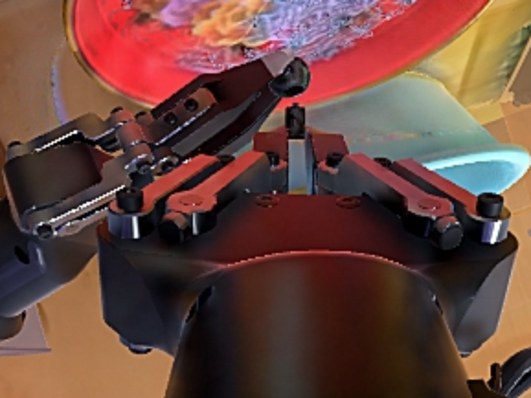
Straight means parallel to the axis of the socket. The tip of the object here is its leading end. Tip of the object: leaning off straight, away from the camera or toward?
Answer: Toward
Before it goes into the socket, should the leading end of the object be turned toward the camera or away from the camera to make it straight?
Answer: away
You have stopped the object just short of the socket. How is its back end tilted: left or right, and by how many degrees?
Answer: Left, 17°
